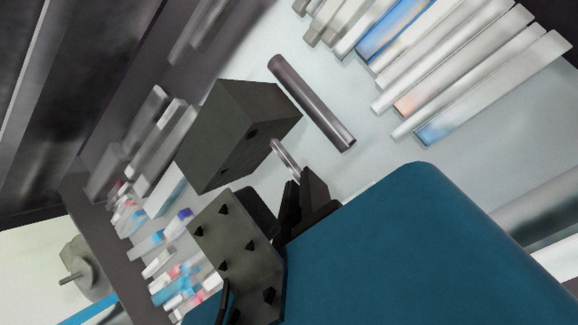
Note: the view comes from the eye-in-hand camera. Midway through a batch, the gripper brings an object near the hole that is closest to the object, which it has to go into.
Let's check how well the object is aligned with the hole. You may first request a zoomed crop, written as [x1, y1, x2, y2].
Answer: [220, 80, 320, 180]
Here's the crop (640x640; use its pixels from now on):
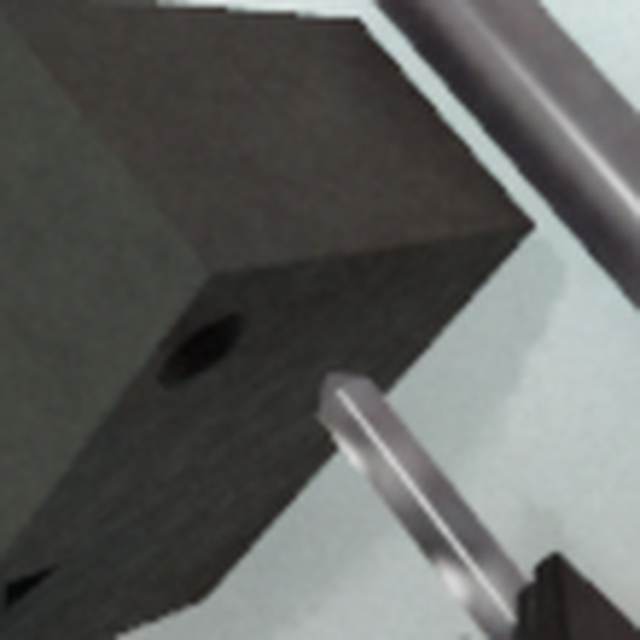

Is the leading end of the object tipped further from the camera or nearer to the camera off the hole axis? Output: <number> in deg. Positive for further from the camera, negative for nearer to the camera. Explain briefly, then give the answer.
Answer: If it were straight, the object would be seen about 73° from end-on
It's seen about 74° from end-on
Its back end leans 74 - 73 = 1° further from the camera, so its leading end points nearer to the camera
So: -1

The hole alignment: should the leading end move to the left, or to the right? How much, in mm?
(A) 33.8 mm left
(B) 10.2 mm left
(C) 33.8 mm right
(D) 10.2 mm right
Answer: B

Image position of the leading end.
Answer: x=327, y=376

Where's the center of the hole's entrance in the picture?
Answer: x=203, y=351

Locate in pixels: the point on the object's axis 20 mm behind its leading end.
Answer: x=423, y=500

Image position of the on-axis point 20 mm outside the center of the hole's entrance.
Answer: x=299, y=471

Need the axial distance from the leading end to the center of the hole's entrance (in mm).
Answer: 12.6 mm

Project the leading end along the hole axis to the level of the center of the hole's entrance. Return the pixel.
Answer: x=267, y=301

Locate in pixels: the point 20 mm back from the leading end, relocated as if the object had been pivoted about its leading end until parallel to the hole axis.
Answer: x=426, y=498
